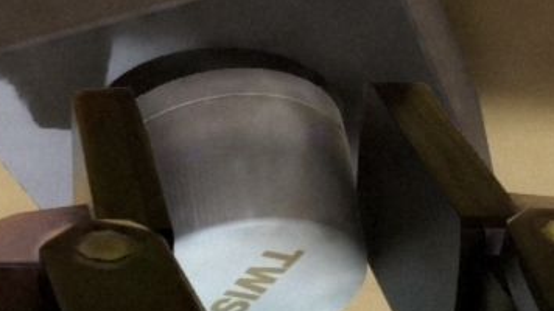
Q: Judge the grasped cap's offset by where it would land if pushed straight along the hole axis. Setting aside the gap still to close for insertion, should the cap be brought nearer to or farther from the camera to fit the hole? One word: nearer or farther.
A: farther

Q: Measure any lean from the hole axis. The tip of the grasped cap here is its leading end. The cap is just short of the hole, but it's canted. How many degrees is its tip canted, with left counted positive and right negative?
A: +7°
